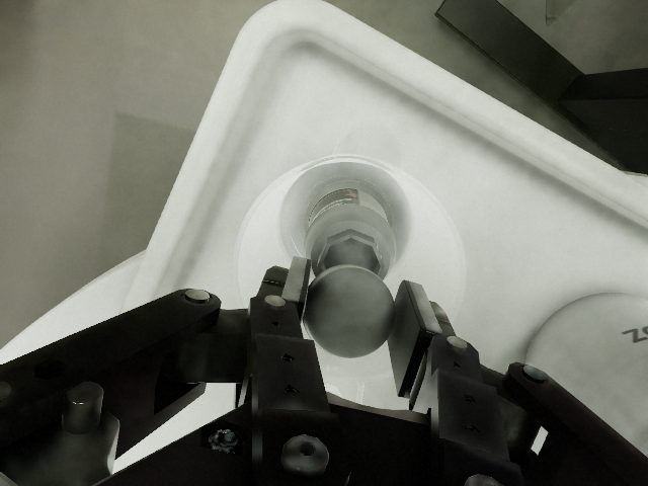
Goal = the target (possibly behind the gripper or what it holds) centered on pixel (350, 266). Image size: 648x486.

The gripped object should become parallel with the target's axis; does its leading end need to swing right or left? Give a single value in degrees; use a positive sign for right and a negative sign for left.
6

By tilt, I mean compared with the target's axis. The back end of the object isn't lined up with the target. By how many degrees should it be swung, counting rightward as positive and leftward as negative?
-6°

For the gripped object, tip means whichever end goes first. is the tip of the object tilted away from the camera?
yes

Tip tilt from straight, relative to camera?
20° away from the camera.

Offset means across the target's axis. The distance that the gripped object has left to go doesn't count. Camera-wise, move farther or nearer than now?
Nearer

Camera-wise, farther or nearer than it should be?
Farther

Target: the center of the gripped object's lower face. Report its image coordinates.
[347, 310]

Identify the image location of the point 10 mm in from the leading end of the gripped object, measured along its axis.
[351, 312]

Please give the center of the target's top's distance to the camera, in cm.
18.4 cm

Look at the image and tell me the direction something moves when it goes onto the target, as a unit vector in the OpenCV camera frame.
[0.03, -0.27, 0.96]

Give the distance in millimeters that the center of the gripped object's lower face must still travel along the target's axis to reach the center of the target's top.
21.7 mm

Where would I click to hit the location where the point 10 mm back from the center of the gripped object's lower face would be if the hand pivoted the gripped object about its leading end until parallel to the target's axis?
[348, 323]

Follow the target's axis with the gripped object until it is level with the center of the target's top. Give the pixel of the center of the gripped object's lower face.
[346, 287]

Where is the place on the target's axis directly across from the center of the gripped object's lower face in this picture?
[352, 287]
